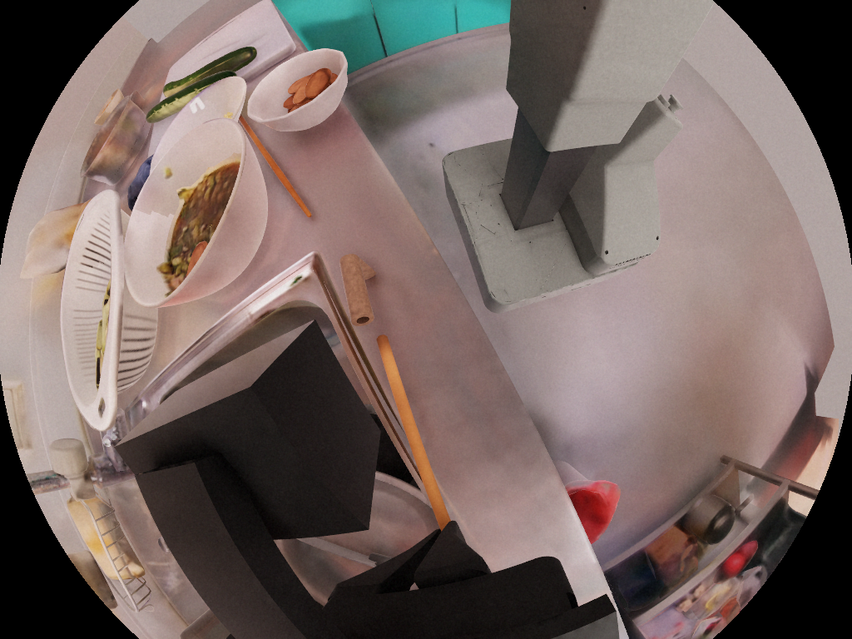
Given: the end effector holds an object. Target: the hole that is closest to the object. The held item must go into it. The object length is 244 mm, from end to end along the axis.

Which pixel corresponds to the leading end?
(381, 336)

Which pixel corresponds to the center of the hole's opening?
(362, 320)

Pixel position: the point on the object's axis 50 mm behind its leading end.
(406, 416)

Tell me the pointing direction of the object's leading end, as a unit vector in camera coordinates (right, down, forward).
[-0.32, -0.85, 0.42]

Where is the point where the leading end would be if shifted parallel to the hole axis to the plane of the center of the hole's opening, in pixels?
(377, 322)

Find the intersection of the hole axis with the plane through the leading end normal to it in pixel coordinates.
(366, 335)

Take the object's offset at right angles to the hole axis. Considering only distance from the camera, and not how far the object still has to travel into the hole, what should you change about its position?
Move it closer to the camera

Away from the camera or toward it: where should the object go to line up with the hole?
Toward it

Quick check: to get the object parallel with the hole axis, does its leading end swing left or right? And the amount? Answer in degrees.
right, 1°

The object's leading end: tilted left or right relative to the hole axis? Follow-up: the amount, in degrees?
left, 1°

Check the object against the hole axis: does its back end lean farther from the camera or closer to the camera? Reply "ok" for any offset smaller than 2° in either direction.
ok

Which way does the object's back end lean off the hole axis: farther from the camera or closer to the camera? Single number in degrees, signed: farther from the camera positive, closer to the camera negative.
1
